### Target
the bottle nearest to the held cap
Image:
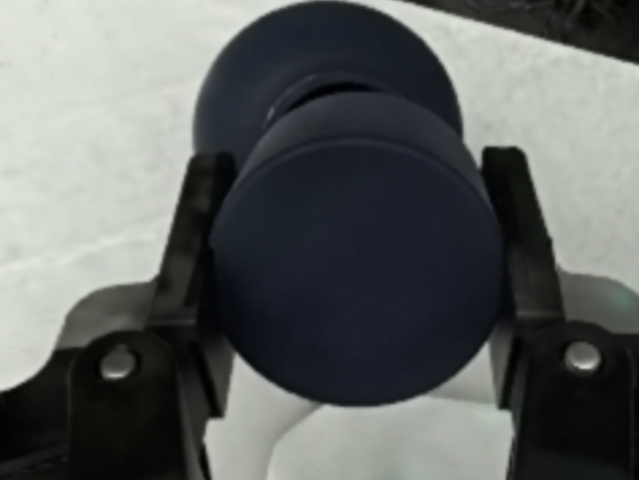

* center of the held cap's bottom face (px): (362, 211)
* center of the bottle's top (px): (347, 161)
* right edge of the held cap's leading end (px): (485, 214)
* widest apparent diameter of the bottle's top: 176 px
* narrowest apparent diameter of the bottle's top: 171 px
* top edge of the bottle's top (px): (346, 71)
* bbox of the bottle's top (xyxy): [258, 71, 433, 246]
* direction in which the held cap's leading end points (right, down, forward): [-0.01, -0.38, 0.93]
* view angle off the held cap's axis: 21 degrees
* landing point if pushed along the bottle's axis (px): (346, 185)

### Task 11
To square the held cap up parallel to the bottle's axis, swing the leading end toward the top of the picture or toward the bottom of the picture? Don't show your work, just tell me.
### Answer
down

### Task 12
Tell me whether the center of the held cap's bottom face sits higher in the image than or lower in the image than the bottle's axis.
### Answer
lower

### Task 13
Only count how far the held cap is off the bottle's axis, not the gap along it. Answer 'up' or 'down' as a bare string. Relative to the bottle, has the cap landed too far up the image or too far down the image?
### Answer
down

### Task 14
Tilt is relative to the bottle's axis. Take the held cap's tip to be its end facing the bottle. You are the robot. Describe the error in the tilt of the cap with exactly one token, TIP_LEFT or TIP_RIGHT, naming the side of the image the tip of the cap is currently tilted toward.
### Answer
TIP_RIGHT
